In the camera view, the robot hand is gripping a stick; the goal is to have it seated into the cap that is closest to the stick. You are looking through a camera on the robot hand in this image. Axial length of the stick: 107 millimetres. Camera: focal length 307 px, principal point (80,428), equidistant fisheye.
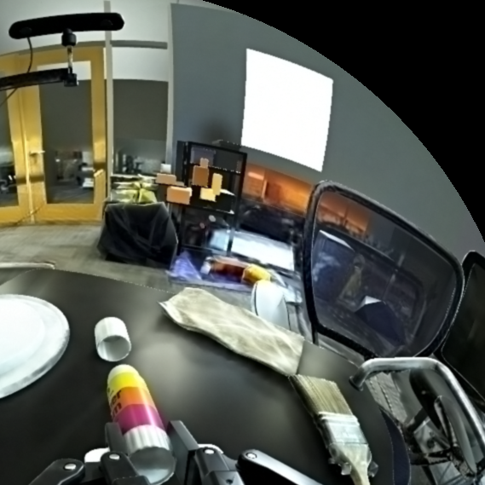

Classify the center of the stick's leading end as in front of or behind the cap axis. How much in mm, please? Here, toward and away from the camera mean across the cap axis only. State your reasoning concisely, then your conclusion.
Leading end at (122,377), cap at (114,348)
Gap along the axis ≈ 36.3 mm
Pushed straight in, it lands at (117,350)
Its miss has a component of 2.9 px away from the viewer
Scale that way ≈ 0.89 px/mm
Offset = 2.9 / 0.89 = 3.3 mm
=> behind, 3.3 mm
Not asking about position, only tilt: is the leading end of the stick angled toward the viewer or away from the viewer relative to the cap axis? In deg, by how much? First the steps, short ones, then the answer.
Leading end at (122,377)
50 mm back along its center line: (133,410)
If it were straight, that would be at (132,426)
The difference has a component of 13.3 px toward the viewer
At about 0.93 px/mm, that's 13.3 / 0.93 = 14.3 mm
Its rear end leans asin(14.3 / 50) = 17° that way, so its leading end points away from the viewer
=> away, 17°
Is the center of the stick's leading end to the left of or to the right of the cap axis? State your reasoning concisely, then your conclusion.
Leading end at (122,377), cap at (114,348)
Gap along the axis ≈ 36.3 mm
Pushed straight in, it lands at (117,350)
Its miss has a component of 2.6 px to the right
Scale that way ≈ 1.13 px/mm
Offset = 2.6 / 1.13 = 2.3 mm
=> right
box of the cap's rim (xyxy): [98, 335, 129, 360]
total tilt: 17°
